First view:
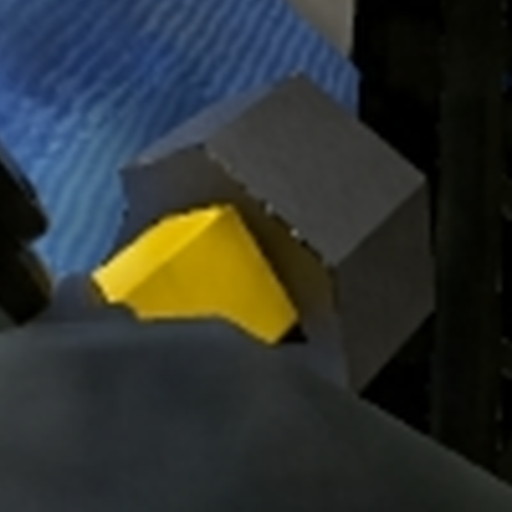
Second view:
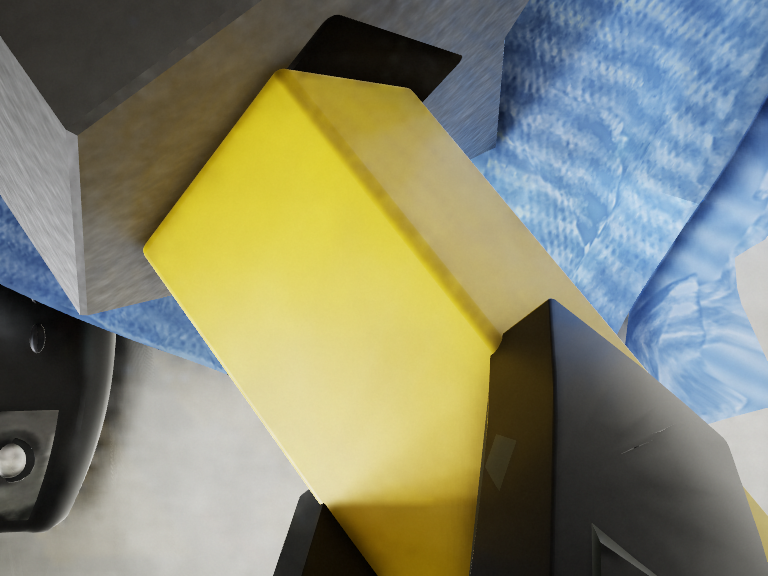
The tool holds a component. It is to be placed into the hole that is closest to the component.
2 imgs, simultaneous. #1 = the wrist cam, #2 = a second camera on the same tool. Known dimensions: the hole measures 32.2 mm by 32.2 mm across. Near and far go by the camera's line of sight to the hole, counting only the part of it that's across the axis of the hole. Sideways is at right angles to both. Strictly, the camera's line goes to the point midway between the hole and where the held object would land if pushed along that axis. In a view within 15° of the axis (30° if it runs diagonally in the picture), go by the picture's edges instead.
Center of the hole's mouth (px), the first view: (225, 279)
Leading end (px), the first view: (229, 265)
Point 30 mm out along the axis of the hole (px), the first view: (122, 368)
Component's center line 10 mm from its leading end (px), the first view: (197, 293)
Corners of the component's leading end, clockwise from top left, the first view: (164, 218), (232, 201), (302, 317), (226, 322)
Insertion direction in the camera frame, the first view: [0.69, -0.42, 0.59]
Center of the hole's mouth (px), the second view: (319, 142)
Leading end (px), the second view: (281, 161)
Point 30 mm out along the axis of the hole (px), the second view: (477, 343)
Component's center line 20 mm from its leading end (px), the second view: (386, 297)
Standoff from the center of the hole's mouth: 0.1 mm
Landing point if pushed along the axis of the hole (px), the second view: (280, 161)
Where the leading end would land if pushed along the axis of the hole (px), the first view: (230, 264)

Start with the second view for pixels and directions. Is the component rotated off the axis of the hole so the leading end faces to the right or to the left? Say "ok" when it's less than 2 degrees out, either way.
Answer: ok

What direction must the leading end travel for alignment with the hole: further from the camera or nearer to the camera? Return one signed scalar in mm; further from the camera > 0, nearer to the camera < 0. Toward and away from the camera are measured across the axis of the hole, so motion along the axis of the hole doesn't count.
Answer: 2.7

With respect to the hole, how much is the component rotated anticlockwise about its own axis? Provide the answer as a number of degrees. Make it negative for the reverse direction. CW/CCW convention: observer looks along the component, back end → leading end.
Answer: 1

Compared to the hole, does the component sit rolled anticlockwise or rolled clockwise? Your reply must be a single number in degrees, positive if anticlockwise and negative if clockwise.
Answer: 1

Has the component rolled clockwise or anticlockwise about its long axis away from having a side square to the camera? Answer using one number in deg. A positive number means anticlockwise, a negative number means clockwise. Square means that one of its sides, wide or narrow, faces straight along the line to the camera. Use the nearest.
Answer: 29

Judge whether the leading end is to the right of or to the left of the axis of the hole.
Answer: Left

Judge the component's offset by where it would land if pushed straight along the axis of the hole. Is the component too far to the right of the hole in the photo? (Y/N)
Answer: N
